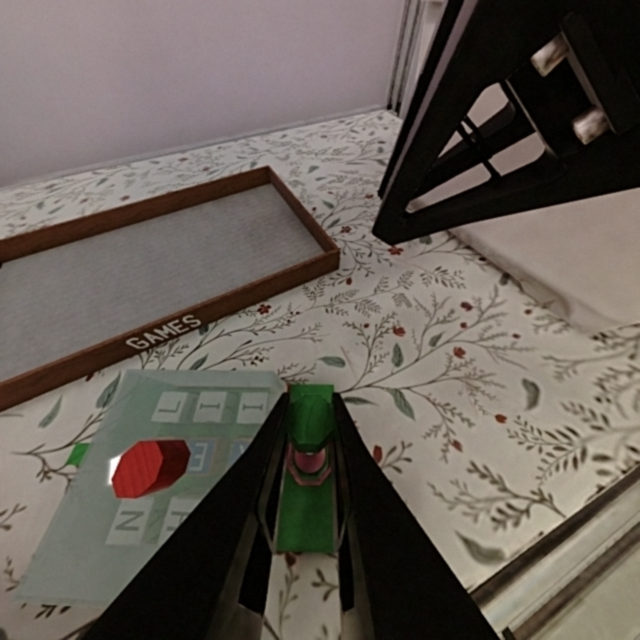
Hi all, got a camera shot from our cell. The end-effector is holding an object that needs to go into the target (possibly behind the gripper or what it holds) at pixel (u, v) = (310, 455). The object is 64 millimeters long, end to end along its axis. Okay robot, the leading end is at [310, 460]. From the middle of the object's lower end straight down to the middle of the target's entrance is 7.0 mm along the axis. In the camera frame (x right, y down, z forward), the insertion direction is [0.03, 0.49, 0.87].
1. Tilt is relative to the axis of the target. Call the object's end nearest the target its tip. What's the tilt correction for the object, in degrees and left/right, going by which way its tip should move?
4° right

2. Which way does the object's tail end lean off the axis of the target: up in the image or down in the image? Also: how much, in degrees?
up, 20°

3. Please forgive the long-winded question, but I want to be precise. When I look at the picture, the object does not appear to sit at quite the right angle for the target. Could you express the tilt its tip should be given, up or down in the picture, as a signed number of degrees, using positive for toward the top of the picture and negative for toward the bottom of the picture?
+20°

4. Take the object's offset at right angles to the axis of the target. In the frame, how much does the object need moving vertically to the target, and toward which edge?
1.9 mm, toward the top edge

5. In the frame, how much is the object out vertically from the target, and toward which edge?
1.9 mm, toward the bottom edge

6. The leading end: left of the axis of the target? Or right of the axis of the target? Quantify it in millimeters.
right, 0.4 mm
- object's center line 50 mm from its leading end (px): [310, 429]
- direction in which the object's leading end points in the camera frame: [-0.03, 0.76, 0.64]
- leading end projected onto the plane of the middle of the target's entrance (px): [310, 459]
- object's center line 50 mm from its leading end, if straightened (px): [301, 474]
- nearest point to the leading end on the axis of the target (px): [309, 456]
